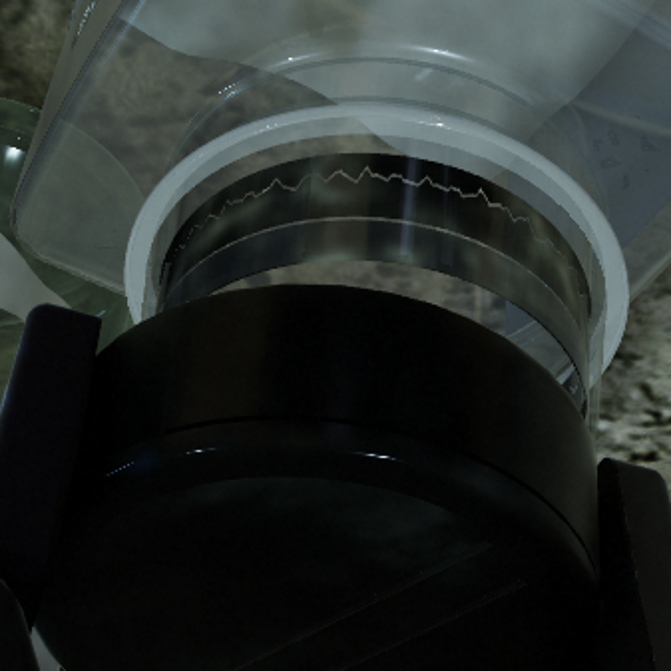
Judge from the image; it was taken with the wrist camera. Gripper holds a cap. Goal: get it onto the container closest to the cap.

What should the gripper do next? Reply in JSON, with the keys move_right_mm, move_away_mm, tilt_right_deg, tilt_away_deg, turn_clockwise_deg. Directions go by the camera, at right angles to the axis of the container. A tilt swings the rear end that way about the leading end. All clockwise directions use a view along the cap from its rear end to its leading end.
{"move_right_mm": 3.2, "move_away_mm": -2.2, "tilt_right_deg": 0, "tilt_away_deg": 0, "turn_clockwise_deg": 0}

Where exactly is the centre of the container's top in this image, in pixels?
(365, 414)

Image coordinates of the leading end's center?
(329, 464)

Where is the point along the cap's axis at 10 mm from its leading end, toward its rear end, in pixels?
(320, 545)

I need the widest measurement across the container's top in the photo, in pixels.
467

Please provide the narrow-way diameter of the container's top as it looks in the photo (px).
298

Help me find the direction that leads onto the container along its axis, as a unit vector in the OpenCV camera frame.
[0.03, -0.68, 0.73]

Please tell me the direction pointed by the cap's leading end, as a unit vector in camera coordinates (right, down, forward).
[0.04, -0.68, 0.73]

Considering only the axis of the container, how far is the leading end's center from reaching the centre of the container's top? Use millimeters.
5.3 mm

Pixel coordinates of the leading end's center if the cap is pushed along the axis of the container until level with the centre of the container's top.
(334, 424)
